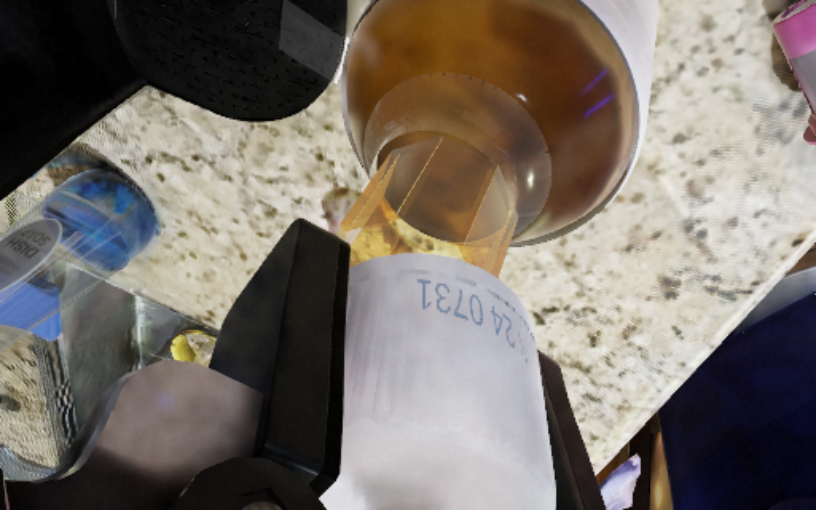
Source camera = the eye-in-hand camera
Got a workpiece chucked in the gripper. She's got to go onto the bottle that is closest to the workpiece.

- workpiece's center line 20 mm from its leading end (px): (406, 478)
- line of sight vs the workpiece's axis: 45 deg
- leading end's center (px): (417, 344)

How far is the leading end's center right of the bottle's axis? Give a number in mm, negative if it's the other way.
5.4

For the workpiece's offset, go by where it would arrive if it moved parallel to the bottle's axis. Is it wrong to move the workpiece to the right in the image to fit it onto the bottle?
Yes
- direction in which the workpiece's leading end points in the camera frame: [0.07, -0.60, 0.80]
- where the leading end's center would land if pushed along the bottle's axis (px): (440, 293)

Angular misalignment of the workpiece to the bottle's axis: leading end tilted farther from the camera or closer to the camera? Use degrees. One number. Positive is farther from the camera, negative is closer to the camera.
5

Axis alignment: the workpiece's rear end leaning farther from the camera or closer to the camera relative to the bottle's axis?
closer
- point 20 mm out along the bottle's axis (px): (352, 383)
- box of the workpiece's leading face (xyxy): [305, 252, 534, 419]
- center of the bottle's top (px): (404, 284)
